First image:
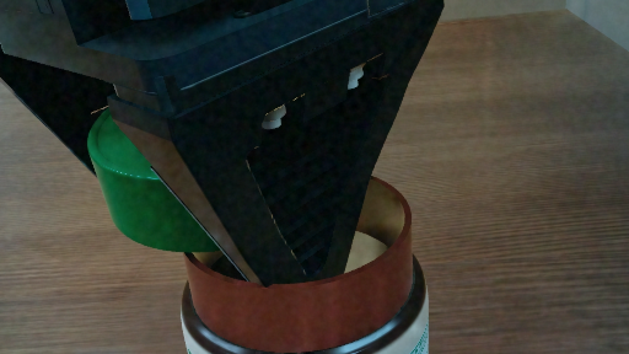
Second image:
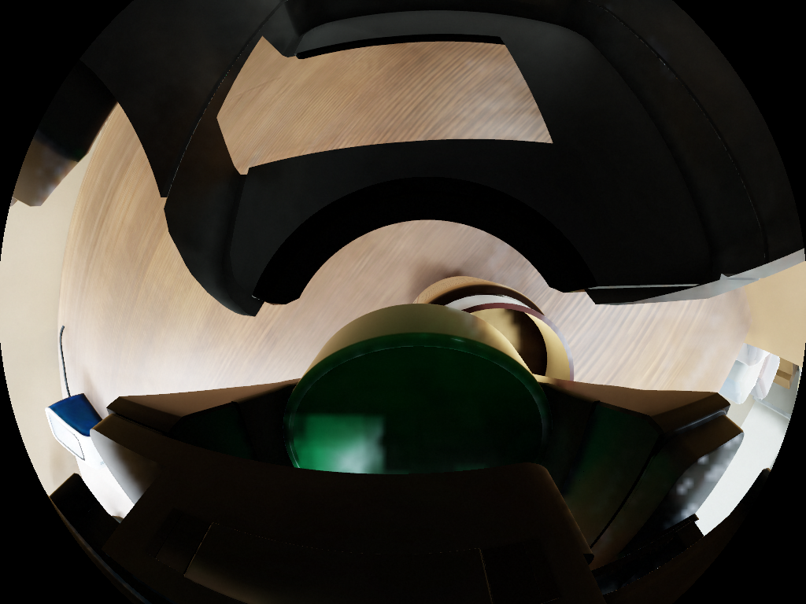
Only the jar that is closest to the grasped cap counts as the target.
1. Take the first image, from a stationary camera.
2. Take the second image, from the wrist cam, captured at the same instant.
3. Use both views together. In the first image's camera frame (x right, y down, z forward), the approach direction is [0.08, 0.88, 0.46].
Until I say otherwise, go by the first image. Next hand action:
Swing the grasped cap's tail end 4.1° right and 4.2° to the far side, pivoting on its leading end. Move the grasped cap 15.2 mm right and 17.9 mm to the near side. Then guide it straight on.
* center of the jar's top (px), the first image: (295, 218)
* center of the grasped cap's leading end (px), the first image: (231, 175)
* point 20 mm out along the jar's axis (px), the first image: (287, 147)
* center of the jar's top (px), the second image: (492, 394)
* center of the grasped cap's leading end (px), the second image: (417, 413)
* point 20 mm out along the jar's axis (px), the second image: (508, 429)
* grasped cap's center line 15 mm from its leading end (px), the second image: (417, 447)
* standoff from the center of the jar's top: 5.8 mm
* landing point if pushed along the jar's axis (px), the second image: (418, 403)
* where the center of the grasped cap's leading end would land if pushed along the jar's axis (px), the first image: (234, 193)
